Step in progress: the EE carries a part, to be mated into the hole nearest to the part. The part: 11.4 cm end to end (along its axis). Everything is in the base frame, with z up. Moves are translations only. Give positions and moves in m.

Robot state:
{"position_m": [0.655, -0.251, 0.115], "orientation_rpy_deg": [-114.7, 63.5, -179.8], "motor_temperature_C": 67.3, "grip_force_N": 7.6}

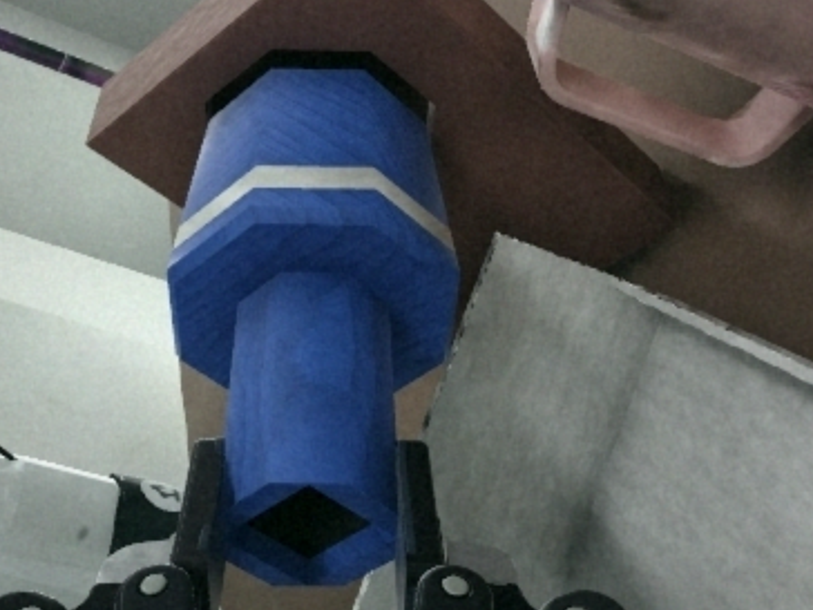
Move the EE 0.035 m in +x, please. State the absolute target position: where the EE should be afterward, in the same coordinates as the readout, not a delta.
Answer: [0.690, -0.251, 0.115]
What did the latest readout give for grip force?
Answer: 7.6 N
